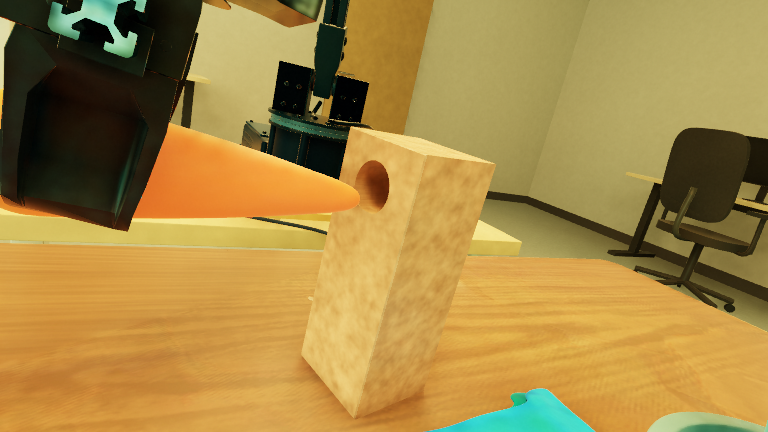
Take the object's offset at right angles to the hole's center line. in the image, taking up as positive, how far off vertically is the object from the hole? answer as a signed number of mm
-4.4 mm

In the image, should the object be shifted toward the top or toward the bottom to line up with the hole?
Toward the top

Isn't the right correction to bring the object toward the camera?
No

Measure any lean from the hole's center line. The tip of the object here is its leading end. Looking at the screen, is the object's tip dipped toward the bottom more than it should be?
Yes

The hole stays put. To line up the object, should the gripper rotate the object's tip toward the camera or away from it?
Rotate the tip 13° away from the camera.

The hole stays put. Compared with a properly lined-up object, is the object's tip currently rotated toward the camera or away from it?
The tip is rotated 13° toward the camera.

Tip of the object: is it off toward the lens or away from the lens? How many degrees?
Toward the lens, 13°
